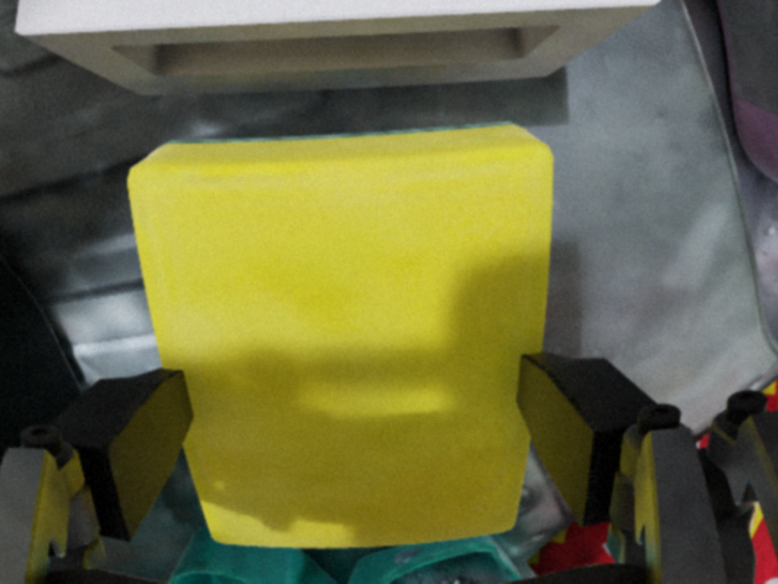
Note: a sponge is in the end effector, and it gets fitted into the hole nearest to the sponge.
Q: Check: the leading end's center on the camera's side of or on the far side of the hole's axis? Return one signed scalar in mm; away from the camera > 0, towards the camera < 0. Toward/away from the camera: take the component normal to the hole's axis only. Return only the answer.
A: 0.5

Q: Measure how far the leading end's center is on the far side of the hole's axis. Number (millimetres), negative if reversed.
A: 0.5

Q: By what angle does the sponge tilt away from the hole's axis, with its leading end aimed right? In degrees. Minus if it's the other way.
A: -1.3

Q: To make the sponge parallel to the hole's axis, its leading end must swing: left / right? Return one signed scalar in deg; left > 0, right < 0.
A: -1.3

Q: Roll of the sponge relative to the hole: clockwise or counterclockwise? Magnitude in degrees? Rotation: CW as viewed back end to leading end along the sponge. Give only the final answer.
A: 0.3 deg counterclockwise

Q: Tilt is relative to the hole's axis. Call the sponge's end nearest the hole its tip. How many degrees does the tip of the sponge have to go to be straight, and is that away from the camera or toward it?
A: 18.7°, away from the camera

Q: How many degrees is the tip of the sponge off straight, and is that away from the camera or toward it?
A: 18.7°, toward the camera
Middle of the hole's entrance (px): [335, 54]
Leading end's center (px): [337, 145]
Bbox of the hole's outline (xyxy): [107, 24, 563, 76]
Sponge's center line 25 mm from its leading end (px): [345, 256]
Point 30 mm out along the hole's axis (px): [341, 201]
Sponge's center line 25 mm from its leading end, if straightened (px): [342, 268]
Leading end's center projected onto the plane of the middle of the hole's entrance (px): [334, 55]
